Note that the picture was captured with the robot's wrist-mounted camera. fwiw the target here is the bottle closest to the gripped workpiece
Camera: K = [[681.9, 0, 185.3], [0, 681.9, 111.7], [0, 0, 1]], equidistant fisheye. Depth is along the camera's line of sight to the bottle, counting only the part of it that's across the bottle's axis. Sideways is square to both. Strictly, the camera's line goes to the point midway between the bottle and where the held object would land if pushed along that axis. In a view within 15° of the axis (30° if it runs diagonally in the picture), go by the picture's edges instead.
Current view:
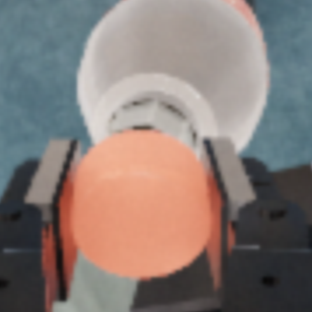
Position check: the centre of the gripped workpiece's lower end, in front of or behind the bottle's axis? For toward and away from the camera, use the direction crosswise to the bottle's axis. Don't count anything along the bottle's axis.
behind
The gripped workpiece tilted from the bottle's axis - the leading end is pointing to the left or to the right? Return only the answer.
left
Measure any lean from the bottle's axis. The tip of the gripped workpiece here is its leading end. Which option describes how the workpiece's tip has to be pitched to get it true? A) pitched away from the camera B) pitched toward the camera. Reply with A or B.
A
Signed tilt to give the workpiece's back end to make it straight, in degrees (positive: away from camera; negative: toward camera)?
-8°
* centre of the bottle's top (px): (142, 166)
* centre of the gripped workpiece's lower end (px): (140, 182)
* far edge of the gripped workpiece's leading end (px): (120, 230)
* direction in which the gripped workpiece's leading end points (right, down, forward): [-0.07, -0.50, 0.86]
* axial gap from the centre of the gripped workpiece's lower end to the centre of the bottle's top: 5.3 mm
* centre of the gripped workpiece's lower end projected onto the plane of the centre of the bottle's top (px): (143, 173)
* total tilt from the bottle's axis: 15°
